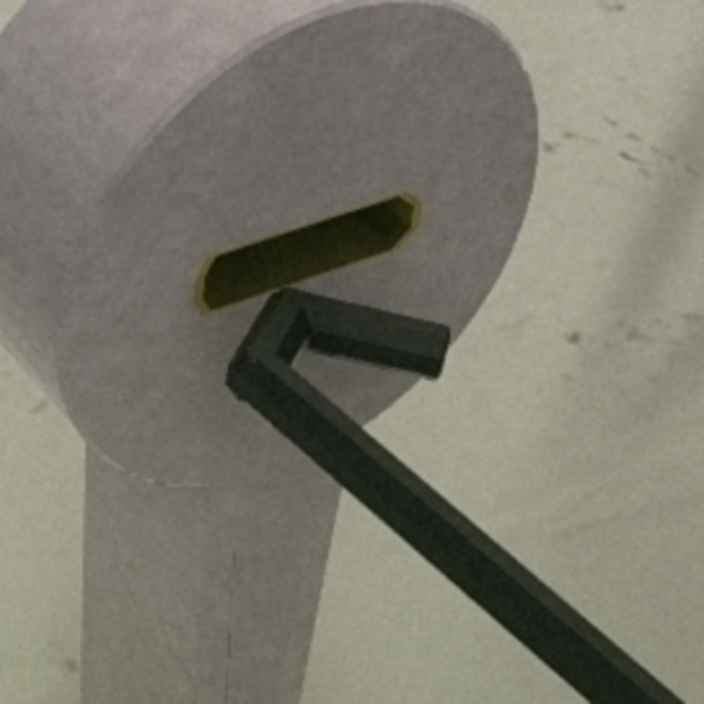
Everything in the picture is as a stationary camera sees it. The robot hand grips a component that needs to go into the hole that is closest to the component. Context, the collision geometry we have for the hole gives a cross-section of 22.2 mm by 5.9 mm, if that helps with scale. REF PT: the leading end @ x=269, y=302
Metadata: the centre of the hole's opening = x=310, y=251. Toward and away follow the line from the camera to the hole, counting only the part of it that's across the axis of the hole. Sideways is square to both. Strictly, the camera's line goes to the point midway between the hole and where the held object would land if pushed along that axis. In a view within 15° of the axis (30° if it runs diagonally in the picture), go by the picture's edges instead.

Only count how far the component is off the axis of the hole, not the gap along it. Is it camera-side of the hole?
Yes.
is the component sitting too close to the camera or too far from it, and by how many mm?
too close to the camera, 4.5 mm
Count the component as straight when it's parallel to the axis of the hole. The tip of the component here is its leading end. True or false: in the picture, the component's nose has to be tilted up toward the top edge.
True
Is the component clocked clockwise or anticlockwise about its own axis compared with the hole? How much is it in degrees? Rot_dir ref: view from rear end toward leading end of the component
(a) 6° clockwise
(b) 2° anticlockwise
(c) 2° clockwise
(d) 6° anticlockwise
a
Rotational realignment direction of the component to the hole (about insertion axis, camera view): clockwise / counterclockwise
counterclockwise
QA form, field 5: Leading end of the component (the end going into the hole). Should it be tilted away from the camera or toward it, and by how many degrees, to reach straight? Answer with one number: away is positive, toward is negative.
4°
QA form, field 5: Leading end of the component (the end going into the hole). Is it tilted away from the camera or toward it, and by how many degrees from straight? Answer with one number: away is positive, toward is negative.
-4°
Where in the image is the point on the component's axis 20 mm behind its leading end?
x=425, y=434
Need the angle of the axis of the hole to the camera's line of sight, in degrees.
51
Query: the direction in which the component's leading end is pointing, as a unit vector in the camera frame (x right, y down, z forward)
[-0.63, -0.47, 0.62]
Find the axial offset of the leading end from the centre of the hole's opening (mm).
4.3
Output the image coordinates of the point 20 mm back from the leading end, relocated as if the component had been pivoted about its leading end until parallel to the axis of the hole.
x=406, y=440
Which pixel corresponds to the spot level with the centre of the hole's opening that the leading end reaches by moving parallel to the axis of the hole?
x=241, y=274
